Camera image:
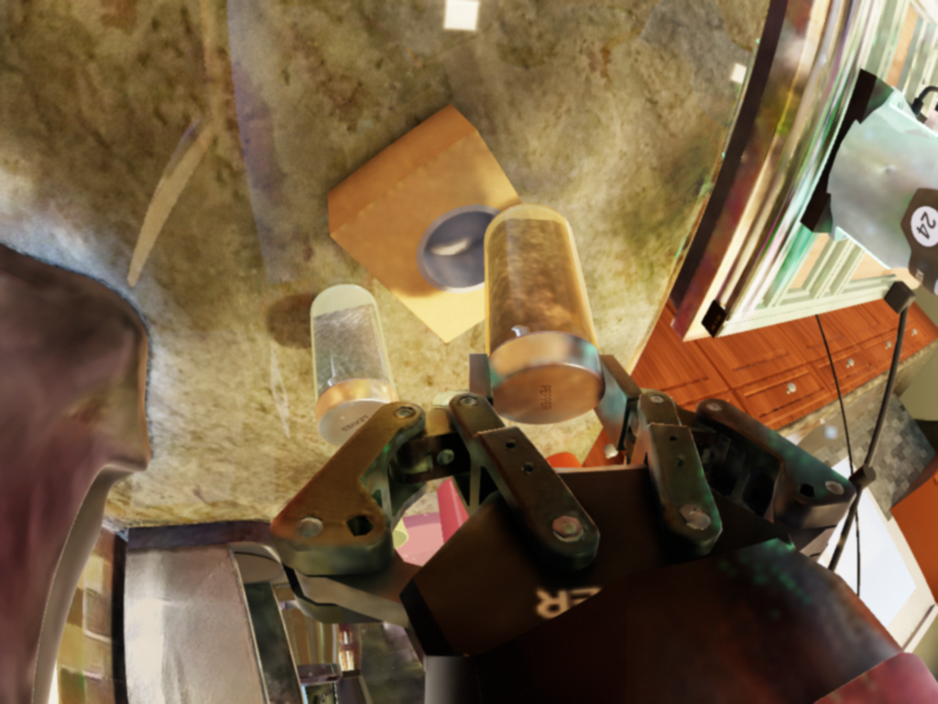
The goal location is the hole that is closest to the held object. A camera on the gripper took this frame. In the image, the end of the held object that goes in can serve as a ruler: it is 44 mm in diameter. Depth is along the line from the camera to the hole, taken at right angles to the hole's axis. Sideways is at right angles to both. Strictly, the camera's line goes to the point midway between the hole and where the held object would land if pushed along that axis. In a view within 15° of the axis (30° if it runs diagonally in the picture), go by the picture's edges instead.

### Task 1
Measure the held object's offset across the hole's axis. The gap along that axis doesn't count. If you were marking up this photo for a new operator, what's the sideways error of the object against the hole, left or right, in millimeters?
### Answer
Right, 29.3 mm
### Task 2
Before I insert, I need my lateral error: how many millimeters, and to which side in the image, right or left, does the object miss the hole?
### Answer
29.3 mm, right
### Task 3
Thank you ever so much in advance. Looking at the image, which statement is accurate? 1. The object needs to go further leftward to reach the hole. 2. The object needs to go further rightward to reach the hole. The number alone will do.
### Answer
1
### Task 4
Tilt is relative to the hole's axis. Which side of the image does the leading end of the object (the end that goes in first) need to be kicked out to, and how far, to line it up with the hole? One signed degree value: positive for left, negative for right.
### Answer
18°
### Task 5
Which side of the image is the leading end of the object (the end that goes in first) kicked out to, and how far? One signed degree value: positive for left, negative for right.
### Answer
-18°
